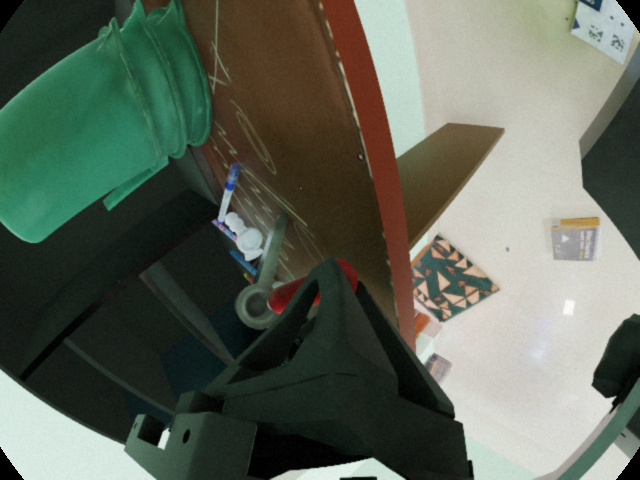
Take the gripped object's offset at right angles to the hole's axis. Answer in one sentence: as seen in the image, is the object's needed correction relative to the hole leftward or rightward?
Its needed correction is leftward.
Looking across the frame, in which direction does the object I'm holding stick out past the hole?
To the right.
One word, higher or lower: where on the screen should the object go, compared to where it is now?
lower
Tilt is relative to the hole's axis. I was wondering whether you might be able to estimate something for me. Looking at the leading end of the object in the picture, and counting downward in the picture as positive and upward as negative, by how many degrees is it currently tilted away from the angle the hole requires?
+12°
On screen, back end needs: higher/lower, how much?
Lower, 12°
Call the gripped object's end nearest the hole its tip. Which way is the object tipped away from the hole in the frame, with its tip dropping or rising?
dropping
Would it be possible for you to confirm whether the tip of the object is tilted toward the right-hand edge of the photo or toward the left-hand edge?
It is tilted toward the left-hand edge.
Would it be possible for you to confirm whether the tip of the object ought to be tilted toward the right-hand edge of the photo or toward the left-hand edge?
It ought to be tilted toward the right-hand edge.
